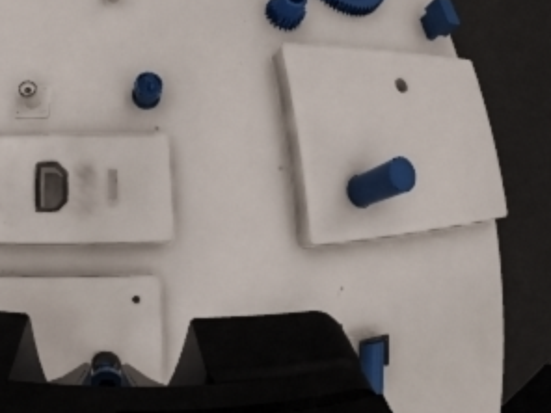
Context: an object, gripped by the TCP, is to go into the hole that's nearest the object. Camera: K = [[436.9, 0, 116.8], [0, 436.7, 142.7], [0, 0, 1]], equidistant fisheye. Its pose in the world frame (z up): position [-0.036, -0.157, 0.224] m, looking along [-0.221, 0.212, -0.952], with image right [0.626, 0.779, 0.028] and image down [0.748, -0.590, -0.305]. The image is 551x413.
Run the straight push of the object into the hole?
Not yet. Shift the object 0.0017 m toward the top of the picture. Then guide it straight in.
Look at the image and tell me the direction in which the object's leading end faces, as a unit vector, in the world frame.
[0.03, 0.00, -1.00]
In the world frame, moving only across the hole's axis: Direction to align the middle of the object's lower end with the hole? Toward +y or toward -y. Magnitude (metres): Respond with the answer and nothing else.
0.0010 m +y
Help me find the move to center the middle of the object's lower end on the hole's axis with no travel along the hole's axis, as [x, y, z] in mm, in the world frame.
[-1.4, 1.0, 0.0]
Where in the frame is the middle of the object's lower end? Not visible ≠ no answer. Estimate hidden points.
[106, 371]
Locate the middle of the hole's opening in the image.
[106, 365]
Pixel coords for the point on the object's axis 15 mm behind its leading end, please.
[105, 379]
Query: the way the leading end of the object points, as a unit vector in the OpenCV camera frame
[-0.01, 0.32, 0.95]
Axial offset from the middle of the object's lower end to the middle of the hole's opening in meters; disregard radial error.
Unclear from nearly end-on: probably 0.0020 to 0.0220 m. A side view would help.
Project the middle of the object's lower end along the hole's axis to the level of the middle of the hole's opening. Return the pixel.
[106, 368]
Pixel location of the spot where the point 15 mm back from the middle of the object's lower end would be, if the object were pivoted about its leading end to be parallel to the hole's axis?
[106, 379]
